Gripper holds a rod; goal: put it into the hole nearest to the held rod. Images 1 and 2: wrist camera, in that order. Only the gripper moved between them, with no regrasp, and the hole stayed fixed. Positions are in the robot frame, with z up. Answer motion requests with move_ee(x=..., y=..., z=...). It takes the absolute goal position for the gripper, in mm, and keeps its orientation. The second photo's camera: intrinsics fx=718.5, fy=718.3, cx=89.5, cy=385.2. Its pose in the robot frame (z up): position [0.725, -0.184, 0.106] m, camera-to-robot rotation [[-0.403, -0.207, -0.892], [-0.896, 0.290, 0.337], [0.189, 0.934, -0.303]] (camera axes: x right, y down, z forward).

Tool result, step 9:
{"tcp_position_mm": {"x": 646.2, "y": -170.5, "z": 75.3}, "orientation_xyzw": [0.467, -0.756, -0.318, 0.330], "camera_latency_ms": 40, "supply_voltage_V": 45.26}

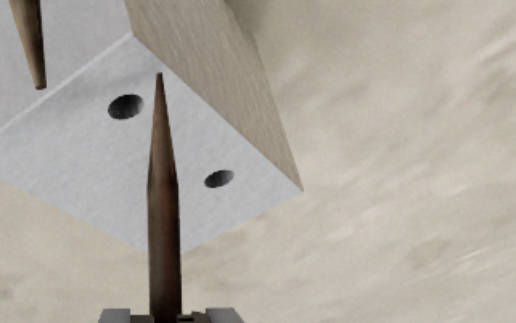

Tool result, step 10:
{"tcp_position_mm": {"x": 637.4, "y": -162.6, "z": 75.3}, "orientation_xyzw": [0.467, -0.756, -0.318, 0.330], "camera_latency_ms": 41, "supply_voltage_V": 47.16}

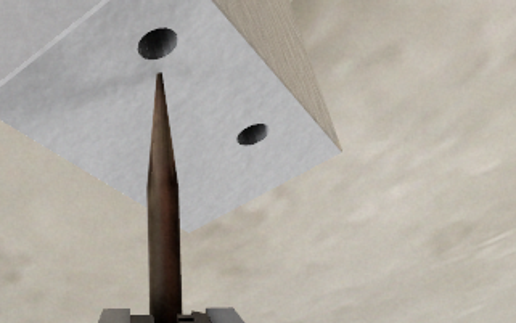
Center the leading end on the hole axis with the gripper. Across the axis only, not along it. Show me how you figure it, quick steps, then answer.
Now at {"x": 637.4, "y": -162.6, "z": 75.3}
Move by {"x": 4.8, "y": -1.5, "z": 0.0}
x: 637.4 + 4.8 = 642.2
y: -162.6 - 1.5 = -164.1
z: 75.3 + 0.0 = 75.3
Final answer: move_ee(x=642.2, y=-164.1, z=75.3)
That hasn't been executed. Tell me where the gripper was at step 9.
{"x": 646.2, "y": -170.5, "z": 75.3}
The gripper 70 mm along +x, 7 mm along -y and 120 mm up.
move_ee(x=707.4, y=-169.6, z=195.3)
